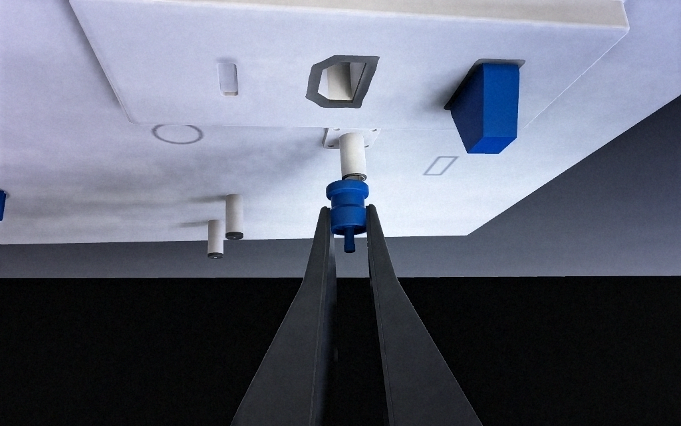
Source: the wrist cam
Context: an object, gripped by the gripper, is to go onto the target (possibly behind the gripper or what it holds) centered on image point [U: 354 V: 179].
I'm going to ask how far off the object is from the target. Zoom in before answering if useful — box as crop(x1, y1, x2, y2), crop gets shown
crop(280, 150, 420, 290)
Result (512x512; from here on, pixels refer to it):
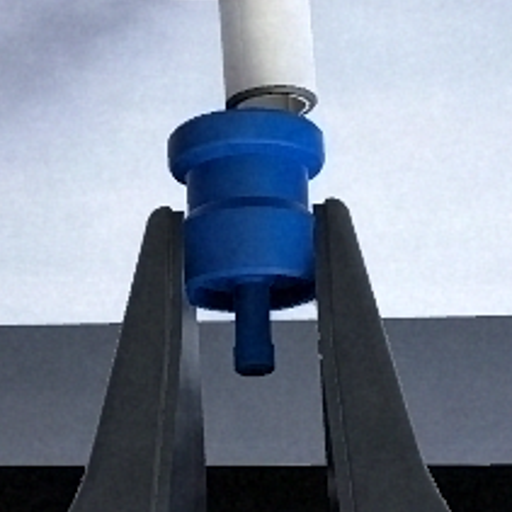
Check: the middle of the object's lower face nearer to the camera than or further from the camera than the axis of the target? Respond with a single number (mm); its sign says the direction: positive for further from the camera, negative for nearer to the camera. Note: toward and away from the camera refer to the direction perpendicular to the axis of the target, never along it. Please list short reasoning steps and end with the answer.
Leading end at [245, 135], target at [271, 108]
Gap along the axis ≈ 3.2 mm
Pushed straight on, it lands at [243, 102]
Its miss has a component of 7.6 px nearer to the camera
Scale that way ≈ 3.99 px/mm
Offset = 7.6 / 3.99 = 1.9 mm
Answer: -1.9
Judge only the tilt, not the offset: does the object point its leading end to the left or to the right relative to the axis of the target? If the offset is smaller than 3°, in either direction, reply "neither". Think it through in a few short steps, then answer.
Leading end at [245, 135]
20 mm back along its center line: [254, 352]
If it were straight, that would be at [260, 353]
The difference has a component of 6.5 px to the left
At about 11.65 px/mm, that's 6.5 / 11.65 = 0.6 mm
Its rear end leans asin(0.6 / 20) = 2° that way, so its leading end points to the right
Answer: neither
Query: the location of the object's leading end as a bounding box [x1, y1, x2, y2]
[167, 105, 323, 163]
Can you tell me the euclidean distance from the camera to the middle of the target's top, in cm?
16.6 cm
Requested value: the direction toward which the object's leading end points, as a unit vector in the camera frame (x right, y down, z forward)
[-0.03, -0.95, 0.32]
